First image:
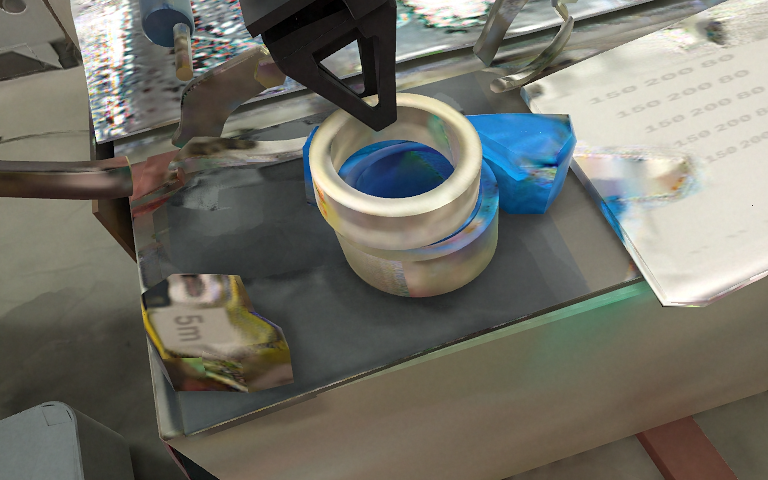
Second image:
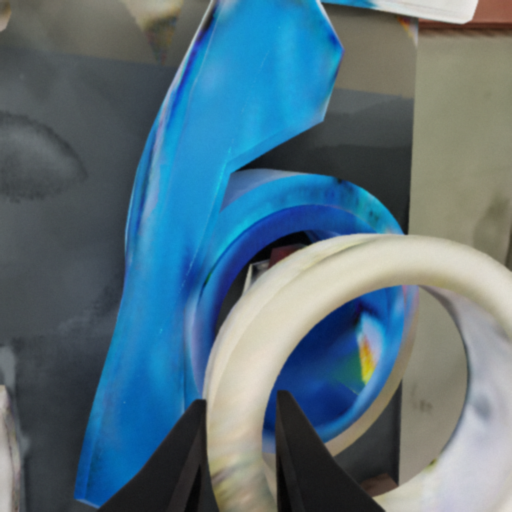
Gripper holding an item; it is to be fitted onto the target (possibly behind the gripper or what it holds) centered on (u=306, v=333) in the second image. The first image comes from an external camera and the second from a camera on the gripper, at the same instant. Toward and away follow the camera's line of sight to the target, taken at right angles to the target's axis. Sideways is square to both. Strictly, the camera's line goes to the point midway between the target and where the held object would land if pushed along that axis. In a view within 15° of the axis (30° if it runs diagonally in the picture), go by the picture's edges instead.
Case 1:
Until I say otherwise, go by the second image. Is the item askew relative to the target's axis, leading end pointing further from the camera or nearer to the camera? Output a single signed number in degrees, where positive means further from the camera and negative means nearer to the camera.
6
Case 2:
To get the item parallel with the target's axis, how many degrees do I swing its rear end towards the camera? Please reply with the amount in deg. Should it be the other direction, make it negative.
-6
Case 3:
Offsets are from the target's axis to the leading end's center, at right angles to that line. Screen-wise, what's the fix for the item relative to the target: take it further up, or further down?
Take it further up on the screen.
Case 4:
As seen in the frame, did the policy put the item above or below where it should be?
Below
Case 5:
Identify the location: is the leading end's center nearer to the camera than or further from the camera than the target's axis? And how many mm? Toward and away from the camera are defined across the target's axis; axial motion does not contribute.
further, 14 mm
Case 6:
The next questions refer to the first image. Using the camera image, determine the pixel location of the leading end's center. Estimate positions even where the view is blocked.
[396, 182]
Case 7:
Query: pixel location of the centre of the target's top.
[411, 190]
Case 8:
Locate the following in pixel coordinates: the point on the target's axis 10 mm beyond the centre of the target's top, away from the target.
[410, 180]
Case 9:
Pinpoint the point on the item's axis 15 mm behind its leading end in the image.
[395, 164]
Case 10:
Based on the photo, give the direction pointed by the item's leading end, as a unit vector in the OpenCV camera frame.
[0.04, 0.62, 0.78]
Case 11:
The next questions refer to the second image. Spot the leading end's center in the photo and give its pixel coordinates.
[363, 389]
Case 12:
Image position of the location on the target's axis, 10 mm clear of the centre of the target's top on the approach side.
[319, 342]
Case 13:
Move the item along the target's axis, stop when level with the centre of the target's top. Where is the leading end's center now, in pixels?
[326, 361]
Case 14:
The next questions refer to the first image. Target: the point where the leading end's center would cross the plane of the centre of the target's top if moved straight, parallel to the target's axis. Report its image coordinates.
[398, 206]
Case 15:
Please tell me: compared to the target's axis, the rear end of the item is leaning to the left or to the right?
right
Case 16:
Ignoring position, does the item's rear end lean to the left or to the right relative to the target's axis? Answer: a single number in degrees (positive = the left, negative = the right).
-2
